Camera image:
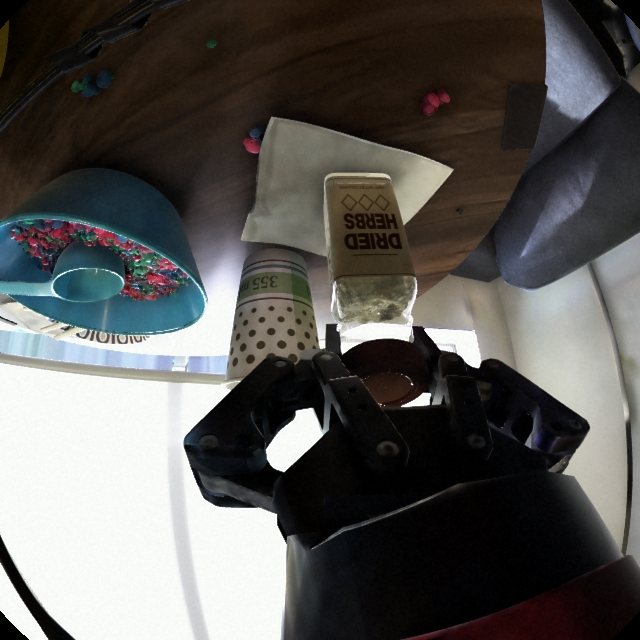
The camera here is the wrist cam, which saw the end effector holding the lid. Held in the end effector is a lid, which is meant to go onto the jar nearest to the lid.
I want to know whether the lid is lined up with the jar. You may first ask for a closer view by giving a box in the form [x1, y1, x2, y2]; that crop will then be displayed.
[310, 290, 440, 420]
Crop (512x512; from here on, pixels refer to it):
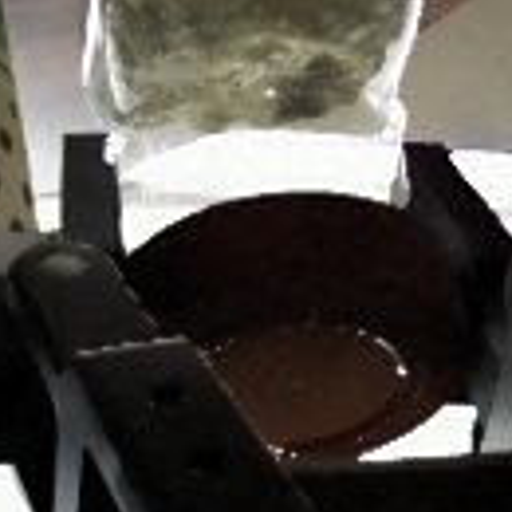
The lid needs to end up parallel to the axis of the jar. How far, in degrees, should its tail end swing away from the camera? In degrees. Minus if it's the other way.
25.2
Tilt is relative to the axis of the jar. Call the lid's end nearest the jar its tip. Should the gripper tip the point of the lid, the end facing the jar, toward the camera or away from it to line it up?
Toward the camera
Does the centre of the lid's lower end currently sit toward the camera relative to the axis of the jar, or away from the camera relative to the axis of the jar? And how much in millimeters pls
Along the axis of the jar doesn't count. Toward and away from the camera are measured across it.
1 mm toward
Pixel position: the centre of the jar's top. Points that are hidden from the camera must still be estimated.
x=265, y=217
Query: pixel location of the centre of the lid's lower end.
x=280, y=306
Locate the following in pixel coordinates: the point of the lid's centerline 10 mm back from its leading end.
x=288, y=372
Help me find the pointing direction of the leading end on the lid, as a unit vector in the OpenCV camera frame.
[0.03, -0.70, 0.71]
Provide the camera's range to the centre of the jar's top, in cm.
15.3 cm
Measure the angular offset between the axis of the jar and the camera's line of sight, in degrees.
75.4
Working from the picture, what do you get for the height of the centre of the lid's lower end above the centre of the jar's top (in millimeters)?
12
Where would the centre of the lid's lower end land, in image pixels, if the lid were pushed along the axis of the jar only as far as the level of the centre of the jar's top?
x=270, y=214
